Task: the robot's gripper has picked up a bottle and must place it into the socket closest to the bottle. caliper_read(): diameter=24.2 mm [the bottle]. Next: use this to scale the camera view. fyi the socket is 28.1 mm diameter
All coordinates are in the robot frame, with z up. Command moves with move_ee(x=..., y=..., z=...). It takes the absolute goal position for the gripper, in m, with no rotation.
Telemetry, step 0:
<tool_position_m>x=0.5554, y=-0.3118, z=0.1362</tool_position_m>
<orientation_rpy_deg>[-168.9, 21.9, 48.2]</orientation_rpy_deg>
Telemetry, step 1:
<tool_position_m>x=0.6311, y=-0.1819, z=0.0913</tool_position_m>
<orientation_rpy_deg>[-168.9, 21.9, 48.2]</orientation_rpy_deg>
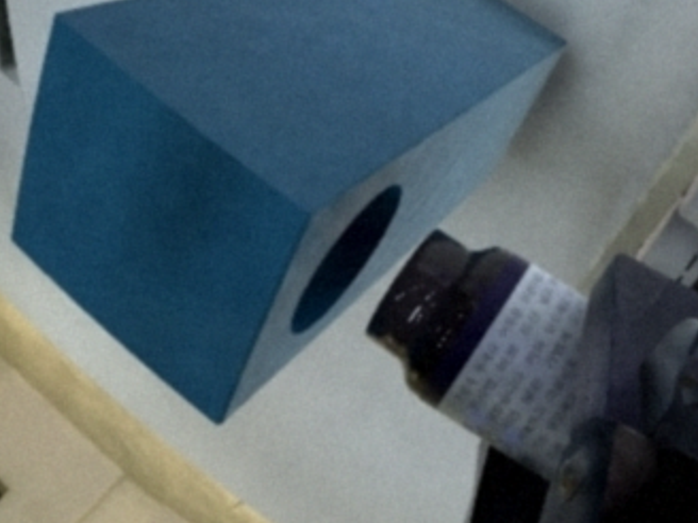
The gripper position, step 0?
x=0.5554, y=-0.3118, z=0.1362
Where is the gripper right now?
x=0.6311, y=-0.1819, z=0.0913
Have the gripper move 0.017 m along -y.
move_ee(x=0.6311, y=-0.1989, z=0.0913)
